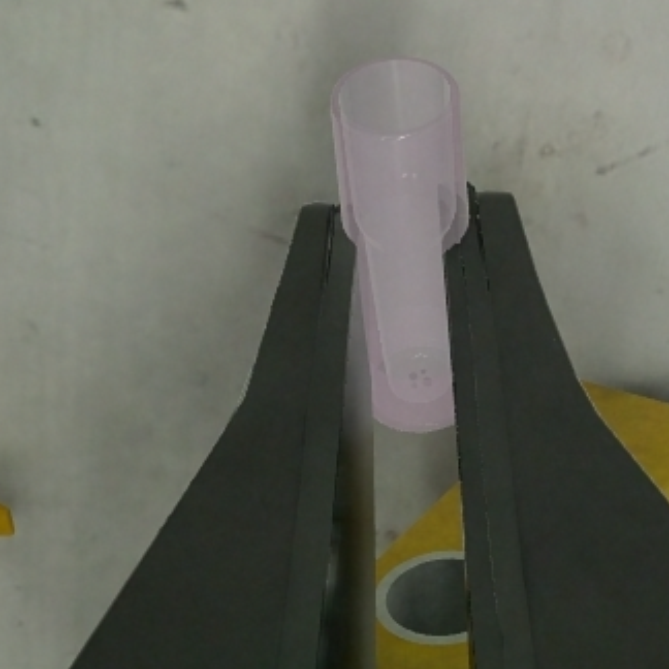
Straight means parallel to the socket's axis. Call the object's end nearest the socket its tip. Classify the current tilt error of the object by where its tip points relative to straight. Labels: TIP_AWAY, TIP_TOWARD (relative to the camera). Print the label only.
TIP_AWAY
